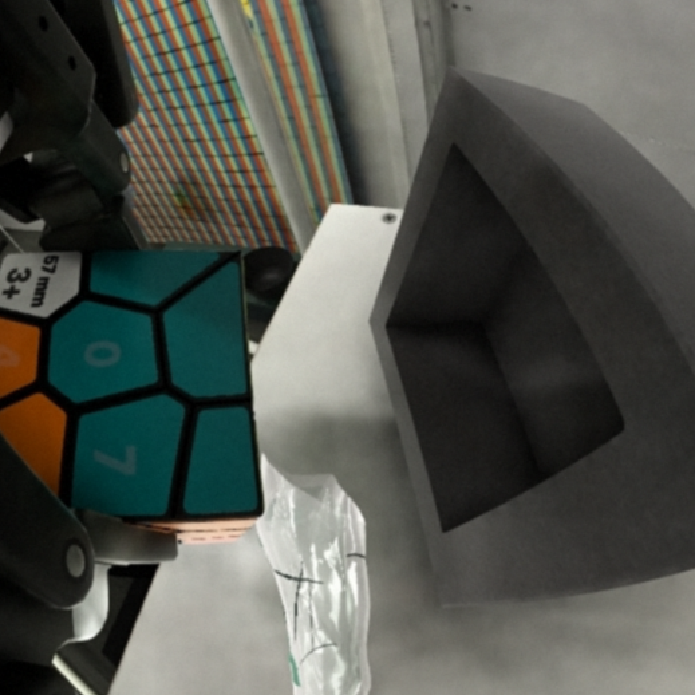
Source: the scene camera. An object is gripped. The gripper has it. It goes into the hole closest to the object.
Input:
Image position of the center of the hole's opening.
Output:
(457, 355)
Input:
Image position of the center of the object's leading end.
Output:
(238, 416)
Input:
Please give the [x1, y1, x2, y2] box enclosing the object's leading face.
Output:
[225, 248, 267, 541]
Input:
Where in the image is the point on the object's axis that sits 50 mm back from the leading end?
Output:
(43, 417)
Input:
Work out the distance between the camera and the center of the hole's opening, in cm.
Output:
8.7 cm
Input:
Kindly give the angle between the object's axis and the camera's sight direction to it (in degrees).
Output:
84°
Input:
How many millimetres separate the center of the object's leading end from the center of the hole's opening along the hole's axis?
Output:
45.3 mm
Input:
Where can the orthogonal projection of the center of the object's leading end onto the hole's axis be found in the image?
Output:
(230, 373)
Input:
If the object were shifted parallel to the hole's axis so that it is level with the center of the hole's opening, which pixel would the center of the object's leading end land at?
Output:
(410, 399)
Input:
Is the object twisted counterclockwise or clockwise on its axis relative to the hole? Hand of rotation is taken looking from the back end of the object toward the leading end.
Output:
clockwise
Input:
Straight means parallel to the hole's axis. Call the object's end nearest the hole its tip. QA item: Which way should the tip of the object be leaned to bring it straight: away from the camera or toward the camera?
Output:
The tip should be leaned 7° toward the camera.
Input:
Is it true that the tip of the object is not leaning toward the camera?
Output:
Yes
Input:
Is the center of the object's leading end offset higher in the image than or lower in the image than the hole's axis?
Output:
lower
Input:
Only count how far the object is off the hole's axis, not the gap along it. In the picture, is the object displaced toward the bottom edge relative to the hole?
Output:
Yes
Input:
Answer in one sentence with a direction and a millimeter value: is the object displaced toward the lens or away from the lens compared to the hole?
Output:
It is displaced 28.1 mm away from the lens.
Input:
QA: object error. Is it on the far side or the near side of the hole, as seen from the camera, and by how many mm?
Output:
Far side, 28.1 mm
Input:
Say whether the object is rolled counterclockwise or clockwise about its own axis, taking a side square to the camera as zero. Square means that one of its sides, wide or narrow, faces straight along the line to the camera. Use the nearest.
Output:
counterclockwise
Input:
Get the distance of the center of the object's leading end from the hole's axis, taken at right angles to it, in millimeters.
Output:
29.6 mm
